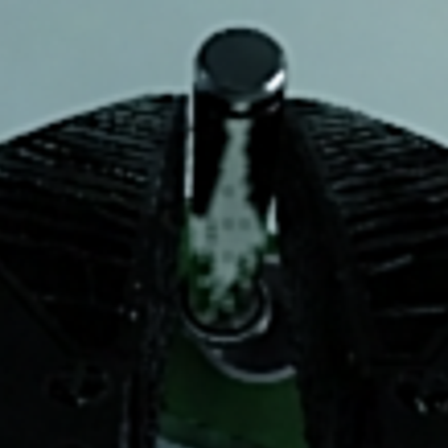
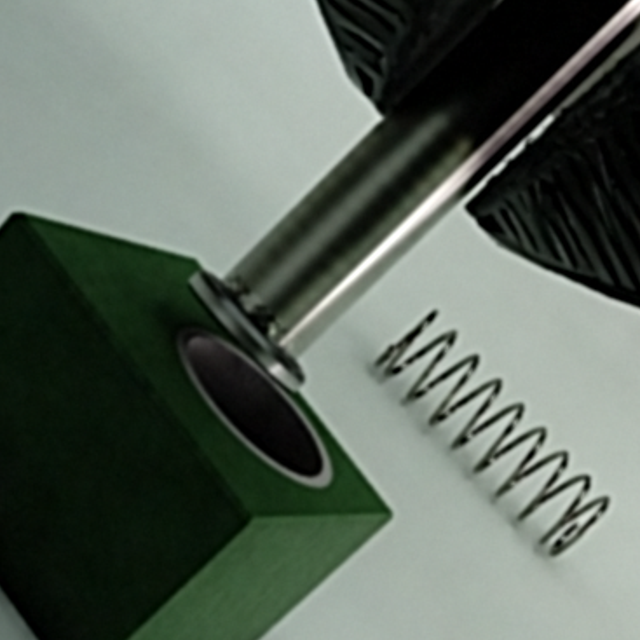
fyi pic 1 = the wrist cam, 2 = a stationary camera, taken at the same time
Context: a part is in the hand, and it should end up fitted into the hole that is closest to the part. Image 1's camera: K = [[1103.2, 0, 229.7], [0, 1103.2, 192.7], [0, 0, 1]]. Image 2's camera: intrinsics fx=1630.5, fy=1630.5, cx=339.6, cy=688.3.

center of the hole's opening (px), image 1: (259, 316)
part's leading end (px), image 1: (222, 307)
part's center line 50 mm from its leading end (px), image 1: (238, 100)
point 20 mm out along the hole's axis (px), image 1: (267, 276)
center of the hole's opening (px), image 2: (256, 406)
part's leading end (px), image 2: (240, 338)
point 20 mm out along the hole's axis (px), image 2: (398, 265)
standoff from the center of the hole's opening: 3.5 mm
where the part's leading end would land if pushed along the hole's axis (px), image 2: (216, 363)
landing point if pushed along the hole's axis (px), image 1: (222, 313)
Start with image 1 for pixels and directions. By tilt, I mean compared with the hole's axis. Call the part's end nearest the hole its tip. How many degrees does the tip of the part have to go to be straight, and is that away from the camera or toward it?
12°, away from the camera
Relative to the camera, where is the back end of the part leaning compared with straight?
Away from the camera
